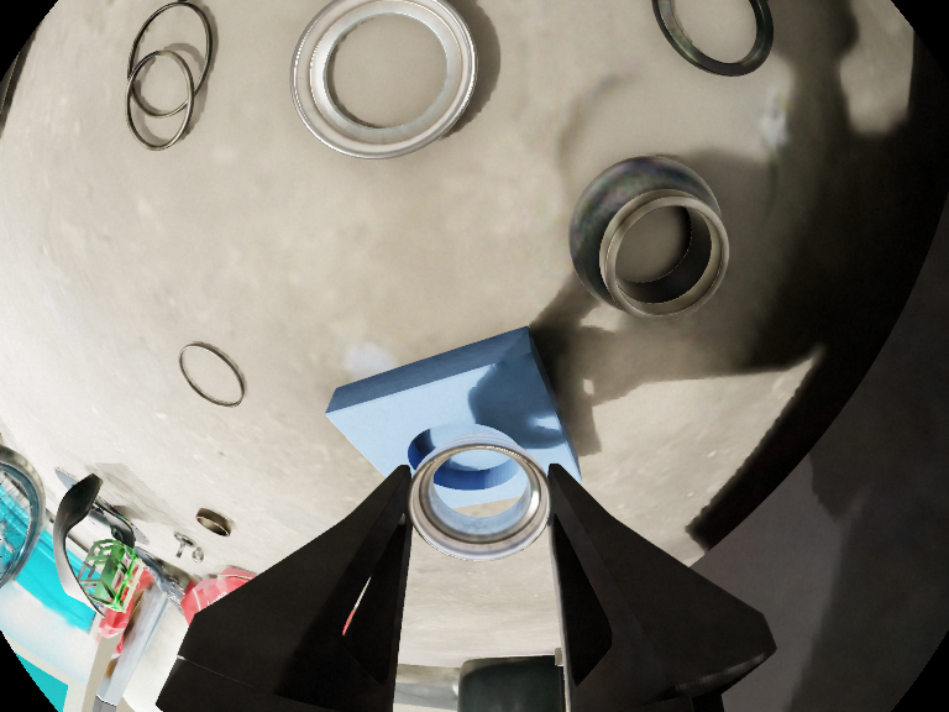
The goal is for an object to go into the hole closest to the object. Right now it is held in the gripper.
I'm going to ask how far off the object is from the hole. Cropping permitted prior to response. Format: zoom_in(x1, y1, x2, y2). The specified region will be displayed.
zoom_in(360, 300, 670, 610)
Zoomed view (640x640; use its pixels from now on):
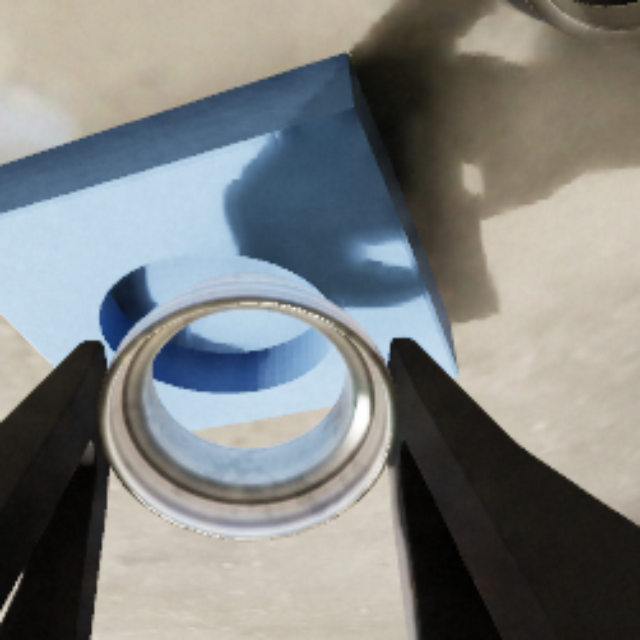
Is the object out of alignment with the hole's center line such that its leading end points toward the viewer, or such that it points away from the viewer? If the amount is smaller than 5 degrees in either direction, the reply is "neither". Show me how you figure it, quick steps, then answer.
If it were straight, the object would be seen about 57° from end-on
It's seen about 30° from end-on
Its tail end leans 57 - 30 = 27° toward the viewer, so its leading end points away from the viewer
Answer: Away
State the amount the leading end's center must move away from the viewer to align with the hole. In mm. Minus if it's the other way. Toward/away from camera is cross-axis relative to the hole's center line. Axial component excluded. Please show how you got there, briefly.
Leading end at [248, 369], hole at [216, 332]
Gap along the axis ≈ 18.9 mm
Pushed straight in, it lands at [251, 277]
Its miss has a component of 56.7 px toward the viewer
Scale that way ≈ 3.38 px/mm
Offset = 56.7 / 3.38 = 16.8 mm
Answer: 16.8
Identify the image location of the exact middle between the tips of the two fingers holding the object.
[247, 372]
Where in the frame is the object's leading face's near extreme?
[255, 270]
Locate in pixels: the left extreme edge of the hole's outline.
[99, 324]
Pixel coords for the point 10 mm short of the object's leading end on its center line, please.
[248, 403]
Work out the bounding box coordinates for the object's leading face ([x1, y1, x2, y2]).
[141, 271, 356, 454]
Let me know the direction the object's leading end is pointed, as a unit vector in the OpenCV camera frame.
[0.02, -0.20, 0.98]
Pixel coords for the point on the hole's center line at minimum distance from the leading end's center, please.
[211, 419]
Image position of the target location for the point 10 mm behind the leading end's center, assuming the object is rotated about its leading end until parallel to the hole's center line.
[246, 424]
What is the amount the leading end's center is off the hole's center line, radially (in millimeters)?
17.7 mm
